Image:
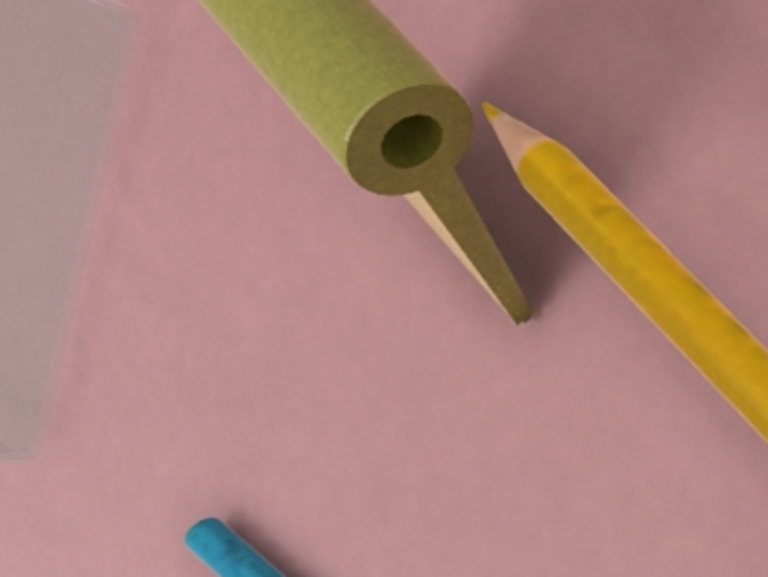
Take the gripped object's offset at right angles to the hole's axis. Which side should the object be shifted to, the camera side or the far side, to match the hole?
The camera side, 2.6 mm.
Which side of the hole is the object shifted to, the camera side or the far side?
The far side, 2.6 mm.
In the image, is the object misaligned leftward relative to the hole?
No
